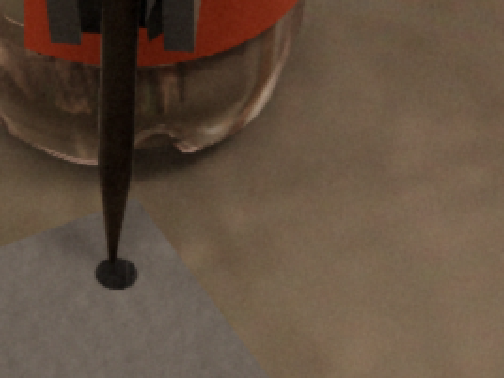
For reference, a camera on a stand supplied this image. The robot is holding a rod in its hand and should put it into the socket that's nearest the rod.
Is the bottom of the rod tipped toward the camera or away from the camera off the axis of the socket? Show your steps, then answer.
If it were straight, the rod would be seen about 43° from end-on
It's seen about 47° from end-on
Its top leans 47 - 43 = 4° away from the camera, so its bottom points toward the camera
Answer: Toward

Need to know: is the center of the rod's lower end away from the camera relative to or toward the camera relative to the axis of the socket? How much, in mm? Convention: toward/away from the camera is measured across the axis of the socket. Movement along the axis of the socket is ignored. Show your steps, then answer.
Bottom at (112, 262), socket at (116, 273)
Gap along the axis ≈ 0.3 mm
Pushed straight in, it lands at (112, 263)
Its miss has a component of 9.7 px away from the camera
Scale that way ≈ 5.95 px/mm
Offset = 9.7 / 5.95 = 1.6 mm
Answer: Away, 1.6 mm
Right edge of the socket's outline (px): (138, 274)
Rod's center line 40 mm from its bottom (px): (120, 7)
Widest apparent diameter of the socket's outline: 43 px
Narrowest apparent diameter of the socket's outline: 32 px
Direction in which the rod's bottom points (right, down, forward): [0.01, 0.81, 0.59]
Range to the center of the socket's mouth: 28.9 cm
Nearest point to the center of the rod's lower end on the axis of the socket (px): (116, 272)
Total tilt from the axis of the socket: 4°
